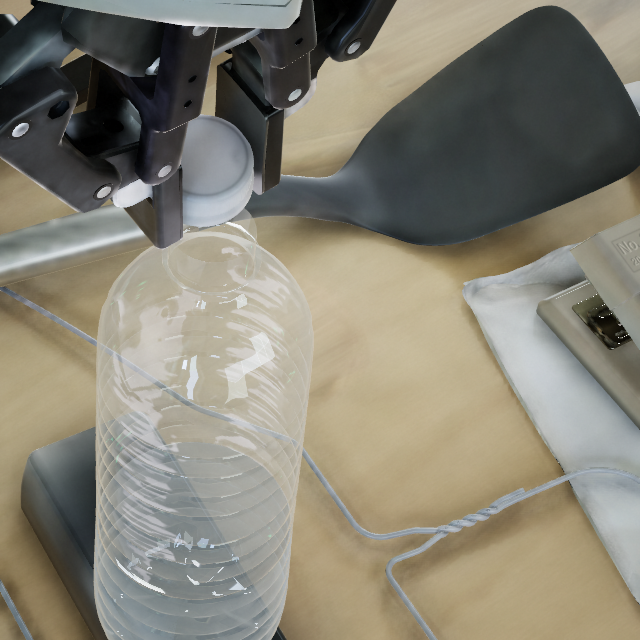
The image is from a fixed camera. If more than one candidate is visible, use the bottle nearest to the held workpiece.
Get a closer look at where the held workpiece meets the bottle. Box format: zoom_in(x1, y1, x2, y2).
zoom_in(40, 90, 300, 350)
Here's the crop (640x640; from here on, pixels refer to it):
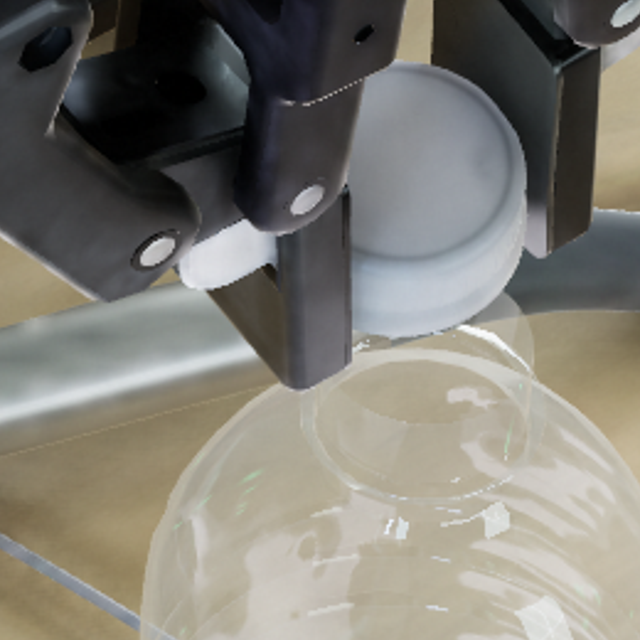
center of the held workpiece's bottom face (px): [393, 222]
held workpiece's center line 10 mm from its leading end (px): [398, 175]
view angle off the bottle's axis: 42°
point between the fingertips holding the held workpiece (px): [385, 253]
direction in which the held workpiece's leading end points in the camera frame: [-0.10, 0.44, 0.89]
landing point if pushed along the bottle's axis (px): [384, 396]
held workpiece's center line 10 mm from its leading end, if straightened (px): [396, 157]
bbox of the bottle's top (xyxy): [299, 311, 547, 495]
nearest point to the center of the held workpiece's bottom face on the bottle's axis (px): [432, 227]
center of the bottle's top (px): [422, 402]
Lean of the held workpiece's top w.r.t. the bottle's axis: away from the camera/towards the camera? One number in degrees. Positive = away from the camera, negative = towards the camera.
-13
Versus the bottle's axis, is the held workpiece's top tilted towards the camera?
yes
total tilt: 14°
